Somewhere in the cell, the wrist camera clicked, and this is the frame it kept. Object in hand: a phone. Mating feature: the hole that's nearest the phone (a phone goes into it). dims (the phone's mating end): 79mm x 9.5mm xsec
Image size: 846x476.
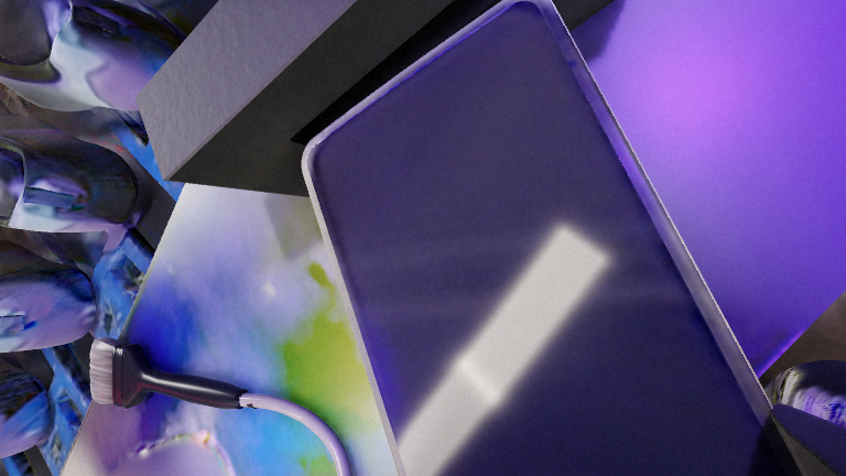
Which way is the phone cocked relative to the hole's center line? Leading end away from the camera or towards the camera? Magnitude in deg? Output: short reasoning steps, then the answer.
If it were straight, the phone would be seen about 59° from end-on
It's seen about 56° from end-on
Its back end leans 59 - 56 = 3° towards the camera, so its leading end points away from the camera
Final answer: 3° away

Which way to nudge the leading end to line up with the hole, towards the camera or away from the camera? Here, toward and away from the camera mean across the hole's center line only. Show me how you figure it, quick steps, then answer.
Leading end at (406, 79), hole at (401, 61)
Gap along the axis ≈ 4.4 mm
Pushed straight in, it lands at (399, 66)
Its miss has a component of 3.2 px away from the camera
Scale that way ≈ 2.18 px/mm
Offset = 3.2 / 2.18 = 1.5 mm
Final answer: towards

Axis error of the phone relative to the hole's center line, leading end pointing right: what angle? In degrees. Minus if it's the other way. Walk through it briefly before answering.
Leading end at (406, 79)
50 mm back along its center line: (475, 248)
If it were straight, that would be at (489, 244)
The difference has a component of 14.1 px left
At about 4.14 px/mm, that's 14.1 / 4.14 = 3.4 mm
Its back end leans asin(3.4 / 50) = 4° that way, so its leading end points right
Final answer: 4

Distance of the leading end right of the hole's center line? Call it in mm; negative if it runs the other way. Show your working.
Leading end at (406, 79), hole at (401, 61)
Gap along the axis ≈ 4.4 mm
Pushed straight in, it lands at (399, 66)
Its miss has a component of 3.4 px left
Scale that way ≈ 3.75 px/mm
Offset = 3.4 / 3.75 = 0.9 mm
Final answer: -0.9

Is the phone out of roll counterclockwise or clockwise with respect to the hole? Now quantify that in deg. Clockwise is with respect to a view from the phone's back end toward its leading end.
0°

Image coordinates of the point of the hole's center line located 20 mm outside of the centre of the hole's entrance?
(432, 123)

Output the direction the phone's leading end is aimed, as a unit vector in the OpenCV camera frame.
[-0.34, -0.91, 0.24]

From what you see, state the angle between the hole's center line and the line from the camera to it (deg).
57
